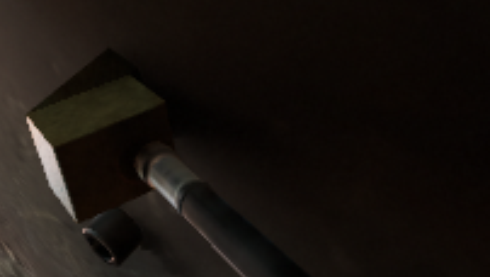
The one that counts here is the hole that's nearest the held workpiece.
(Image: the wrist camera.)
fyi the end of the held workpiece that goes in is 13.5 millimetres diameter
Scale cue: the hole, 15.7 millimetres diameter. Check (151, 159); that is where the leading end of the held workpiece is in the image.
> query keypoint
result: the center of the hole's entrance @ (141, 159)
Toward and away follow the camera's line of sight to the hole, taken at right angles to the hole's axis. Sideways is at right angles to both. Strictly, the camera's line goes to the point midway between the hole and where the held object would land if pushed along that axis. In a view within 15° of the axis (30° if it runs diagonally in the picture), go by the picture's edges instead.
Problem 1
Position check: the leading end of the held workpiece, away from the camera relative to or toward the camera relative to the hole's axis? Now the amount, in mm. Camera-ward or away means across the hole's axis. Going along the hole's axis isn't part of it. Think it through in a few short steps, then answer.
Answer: Leading end at (151, 159), hole at (141, 159)
Gap along the axis ≈ 1.8 mm
Pushed straight in, it lands at (149, 156)
Its miss has a component of 4.4 px away from the camera
Scale that way ≈ 2.51 px/mm
Offset = 4.4 / 2.51 = 1.8 mm
Answer: away, 1.8 mm
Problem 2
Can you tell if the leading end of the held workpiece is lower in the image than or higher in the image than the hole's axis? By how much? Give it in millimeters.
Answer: higher, 2.4 mm
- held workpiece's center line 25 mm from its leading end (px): (187, 193)
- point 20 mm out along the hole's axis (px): (168, 185)
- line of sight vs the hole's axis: 35°
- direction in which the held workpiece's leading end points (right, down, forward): [-0.45, -0.46, 0.77]
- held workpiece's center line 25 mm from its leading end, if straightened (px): (188, 193)
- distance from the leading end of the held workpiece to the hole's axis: 2.9 mm
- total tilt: 0°
